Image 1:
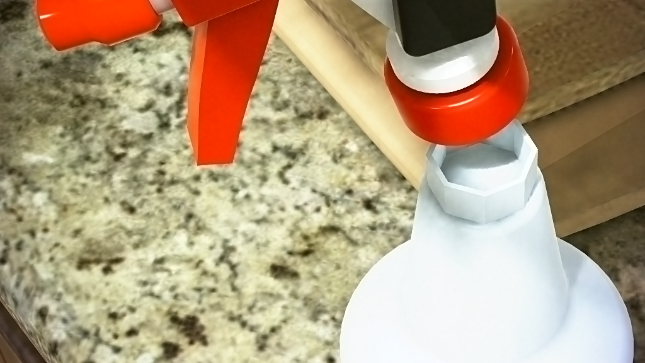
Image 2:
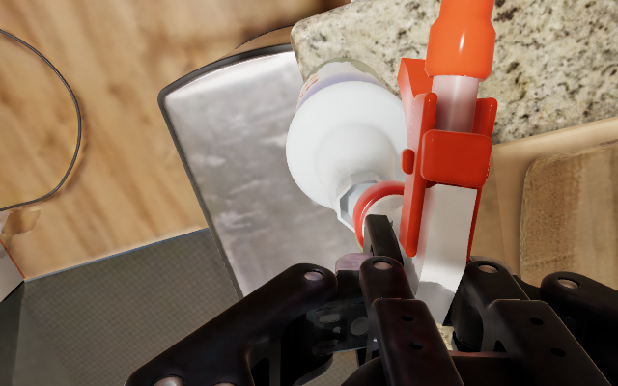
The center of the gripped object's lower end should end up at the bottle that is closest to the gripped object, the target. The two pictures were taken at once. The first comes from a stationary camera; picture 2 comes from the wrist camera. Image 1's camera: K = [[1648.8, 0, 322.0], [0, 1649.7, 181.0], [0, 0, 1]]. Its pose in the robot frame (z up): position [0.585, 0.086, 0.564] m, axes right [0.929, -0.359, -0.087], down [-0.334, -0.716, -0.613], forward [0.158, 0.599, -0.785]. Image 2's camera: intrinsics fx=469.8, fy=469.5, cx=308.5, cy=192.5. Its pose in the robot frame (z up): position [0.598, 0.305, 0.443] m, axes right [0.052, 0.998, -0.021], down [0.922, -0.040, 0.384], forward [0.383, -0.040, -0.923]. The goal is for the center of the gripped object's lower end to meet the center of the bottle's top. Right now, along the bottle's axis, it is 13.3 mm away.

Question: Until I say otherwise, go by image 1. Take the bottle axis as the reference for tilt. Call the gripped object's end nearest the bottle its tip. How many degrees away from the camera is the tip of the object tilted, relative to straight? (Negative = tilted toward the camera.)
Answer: 4°
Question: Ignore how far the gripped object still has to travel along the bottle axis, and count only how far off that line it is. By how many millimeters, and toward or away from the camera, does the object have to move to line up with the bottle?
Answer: 9.0 mm toward the camera.
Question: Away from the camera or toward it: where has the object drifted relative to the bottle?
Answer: Away from it
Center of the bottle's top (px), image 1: (481, 152)
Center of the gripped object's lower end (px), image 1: (462, 89)
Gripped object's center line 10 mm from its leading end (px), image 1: (453, 65)
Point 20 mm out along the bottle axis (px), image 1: (480, 99)
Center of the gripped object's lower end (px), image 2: (390, 217)
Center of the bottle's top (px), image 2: (364, 206)
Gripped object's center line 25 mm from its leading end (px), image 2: (400, 232)
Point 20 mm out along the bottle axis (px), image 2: (369, 226)
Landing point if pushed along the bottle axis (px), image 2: (386, 205)
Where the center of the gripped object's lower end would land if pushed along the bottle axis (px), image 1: (463, 124)
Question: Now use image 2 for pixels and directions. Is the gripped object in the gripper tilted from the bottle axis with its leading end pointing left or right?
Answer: Left
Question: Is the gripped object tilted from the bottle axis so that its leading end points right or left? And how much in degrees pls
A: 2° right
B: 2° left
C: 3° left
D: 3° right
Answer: C
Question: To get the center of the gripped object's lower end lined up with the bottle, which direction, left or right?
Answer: Left
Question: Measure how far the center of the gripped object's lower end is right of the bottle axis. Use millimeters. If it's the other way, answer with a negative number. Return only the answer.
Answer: +9.8
